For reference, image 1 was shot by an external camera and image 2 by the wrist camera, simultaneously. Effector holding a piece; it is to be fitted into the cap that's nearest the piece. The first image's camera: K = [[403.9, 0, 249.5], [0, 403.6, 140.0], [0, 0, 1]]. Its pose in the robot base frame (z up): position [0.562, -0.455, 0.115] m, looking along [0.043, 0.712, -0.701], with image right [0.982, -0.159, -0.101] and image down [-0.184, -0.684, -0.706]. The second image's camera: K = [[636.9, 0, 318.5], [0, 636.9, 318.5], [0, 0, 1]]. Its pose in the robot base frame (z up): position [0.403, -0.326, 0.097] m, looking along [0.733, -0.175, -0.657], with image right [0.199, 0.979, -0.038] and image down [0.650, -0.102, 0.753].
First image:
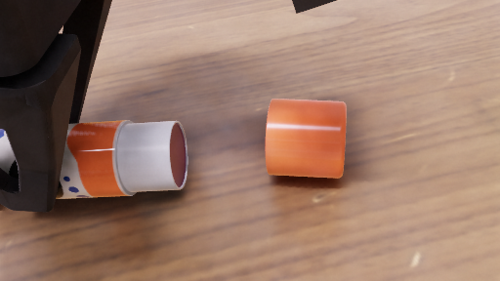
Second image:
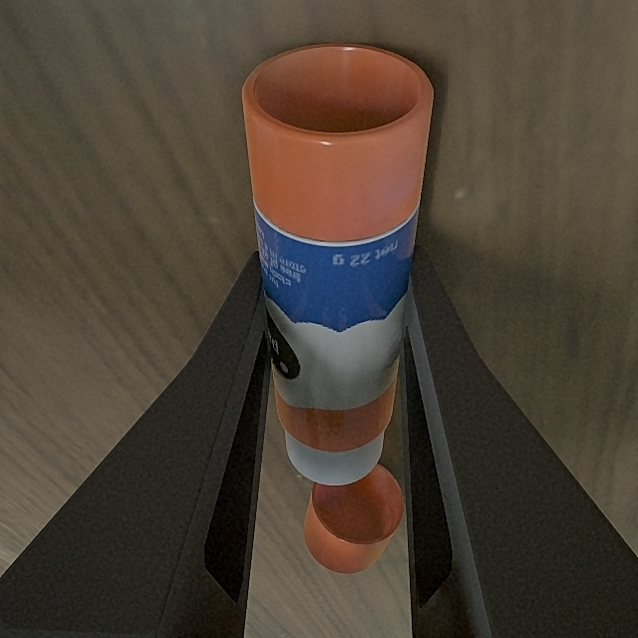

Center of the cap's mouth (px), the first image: (271, 136)
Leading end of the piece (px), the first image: (179, 155)
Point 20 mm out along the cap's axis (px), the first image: (217, 134)
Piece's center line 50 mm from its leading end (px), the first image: (44, 162)
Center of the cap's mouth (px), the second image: (358, 498)
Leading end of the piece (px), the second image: (334, 441)
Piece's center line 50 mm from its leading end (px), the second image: (335, 308)
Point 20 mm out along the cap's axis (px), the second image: (371, 465)
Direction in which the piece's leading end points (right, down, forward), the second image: [0.01, 0.66, 0.75]
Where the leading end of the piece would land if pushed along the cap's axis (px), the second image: (318, 495)
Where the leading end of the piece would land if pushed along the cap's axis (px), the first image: (266, 160)
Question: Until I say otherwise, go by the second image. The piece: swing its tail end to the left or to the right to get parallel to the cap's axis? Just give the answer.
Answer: Right
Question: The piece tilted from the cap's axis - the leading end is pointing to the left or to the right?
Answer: Right
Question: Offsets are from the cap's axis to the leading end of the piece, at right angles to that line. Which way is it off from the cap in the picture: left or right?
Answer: Left
